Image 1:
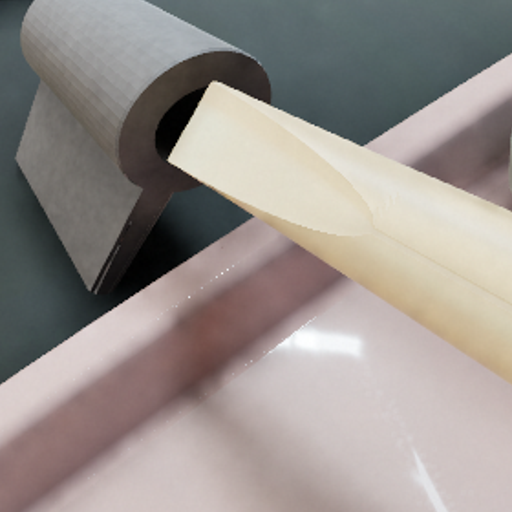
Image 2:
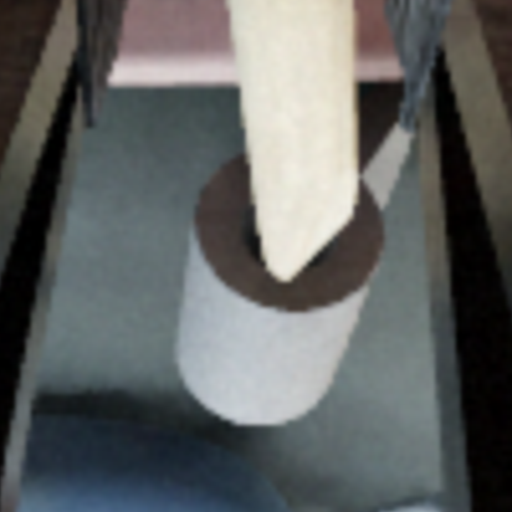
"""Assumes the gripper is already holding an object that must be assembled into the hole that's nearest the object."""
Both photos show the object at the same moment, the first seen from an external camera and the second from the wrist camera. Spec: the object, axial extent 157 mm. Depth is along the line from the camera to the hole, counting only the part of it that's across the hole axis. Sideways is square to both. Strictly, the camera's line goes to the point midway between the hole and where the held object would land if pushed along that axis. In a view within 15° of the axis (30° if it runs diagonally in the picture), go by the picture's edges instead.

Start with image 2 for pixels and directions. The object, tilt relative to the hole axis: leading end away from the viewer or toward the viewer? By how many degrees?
Away, 3°

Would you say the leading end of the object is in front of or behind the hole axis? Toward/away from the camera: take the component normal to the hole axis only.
In front

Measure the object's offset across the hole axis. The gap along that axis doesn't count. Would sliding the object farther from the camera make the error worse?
No

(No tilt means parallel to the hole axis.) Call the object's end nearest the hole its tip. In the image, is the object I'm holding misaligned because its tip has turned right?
Yes
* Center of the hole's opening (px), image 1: x=195, y=127
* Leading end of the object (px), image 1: x=194, y=123
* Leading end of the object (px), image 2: x=309, y=242
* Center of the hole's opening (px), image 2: x=290, y=226
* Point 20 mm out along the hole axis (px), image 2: x=310, y=154
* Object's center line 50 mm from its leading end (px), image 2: x=293, y=29
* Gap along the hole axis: 3.3 mm
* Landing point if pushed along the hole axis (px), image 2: x=306, y=252
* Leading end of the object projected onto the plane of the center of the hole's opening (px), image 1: x=180, y=112

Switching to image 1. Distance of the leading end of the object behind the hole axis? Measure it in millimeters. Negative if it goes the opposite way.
-4.3

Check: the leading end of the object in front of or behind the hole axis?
In front
